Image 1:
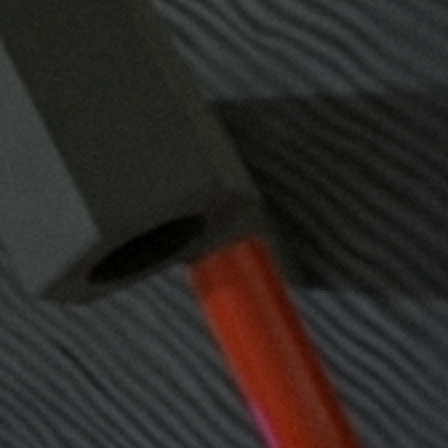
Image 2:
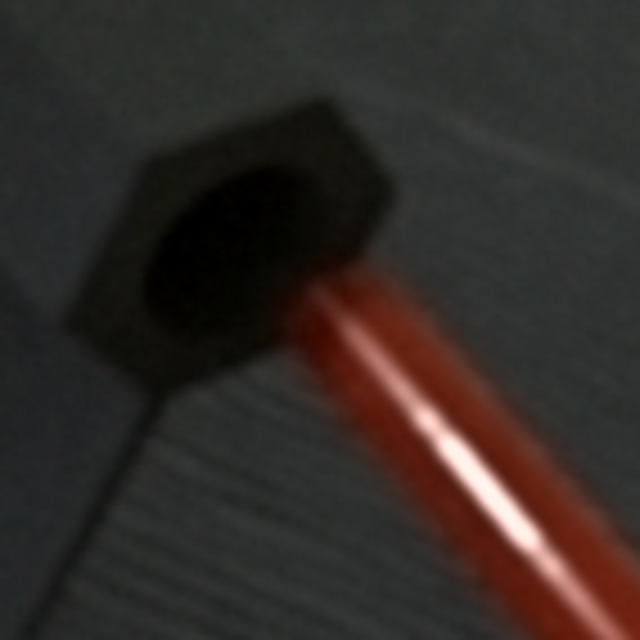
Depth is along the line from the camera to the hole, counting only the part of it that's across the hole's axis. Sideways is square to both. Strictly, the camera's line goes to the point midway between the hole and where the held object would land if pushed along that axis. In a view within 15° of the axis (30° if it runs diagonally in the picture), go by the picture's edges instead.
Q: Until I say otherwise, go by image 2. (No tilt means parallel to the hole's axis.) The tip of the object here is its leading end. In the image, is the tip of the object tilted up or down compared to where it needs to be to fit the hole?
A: up

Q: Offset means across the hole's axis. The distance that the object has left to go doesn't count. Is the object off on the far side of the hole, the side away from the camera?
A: Yes

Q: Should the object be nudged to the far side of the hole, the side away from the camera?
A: No
